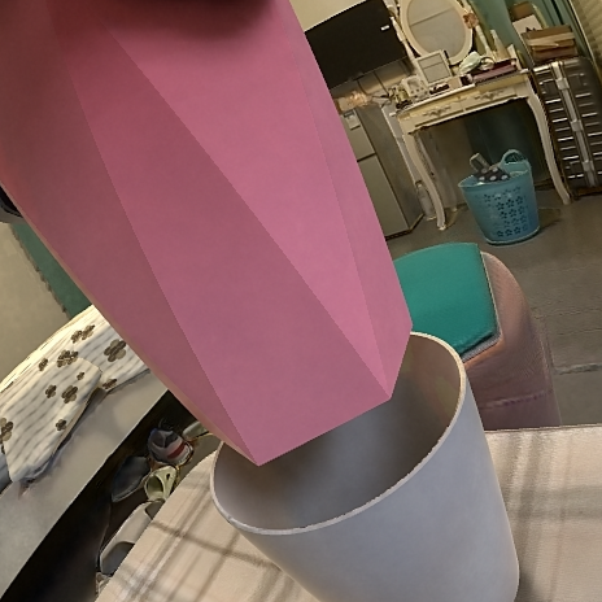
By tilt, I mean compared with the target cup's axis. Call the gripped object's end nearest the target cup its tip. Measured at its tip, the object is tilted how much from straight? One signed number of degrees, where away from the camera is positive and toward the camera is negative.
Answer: -1.5°
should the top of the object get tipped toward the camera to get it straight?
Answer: yes
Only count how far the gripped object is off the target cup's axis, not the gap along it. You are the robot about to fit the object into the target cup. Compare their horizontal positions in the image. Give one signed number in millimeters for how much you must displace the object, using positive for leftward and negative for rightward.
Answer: +1 mm
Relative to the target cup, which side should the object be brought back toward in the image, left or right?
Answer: Left
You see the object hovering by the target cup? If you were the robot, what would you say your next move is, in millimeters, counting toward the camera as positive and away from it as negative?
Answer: -4 mm
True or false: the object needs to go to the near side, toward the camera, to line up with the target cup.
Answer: False
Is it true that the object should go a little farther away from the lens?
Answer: Yes
